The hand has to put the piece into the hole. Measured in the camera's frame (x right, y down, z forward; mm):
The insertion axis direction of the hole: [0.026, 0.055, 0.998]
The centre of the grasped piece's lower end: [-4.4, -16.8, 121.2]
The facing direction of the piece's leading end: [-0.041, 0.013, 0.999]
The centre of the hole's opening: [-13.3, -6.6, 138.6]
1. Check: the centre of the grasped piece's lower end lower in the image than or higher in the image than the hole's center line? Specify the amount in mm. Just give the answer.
higher, 9.3 mm

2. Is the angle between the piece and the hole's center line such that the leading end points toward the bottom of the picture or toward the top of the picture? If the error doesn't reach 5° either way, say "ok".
ok

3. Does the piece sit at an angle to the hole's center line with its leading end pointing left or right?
left

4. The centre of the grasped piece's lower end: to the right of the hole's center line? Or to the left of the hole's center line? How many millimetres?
right, 9.4 mm
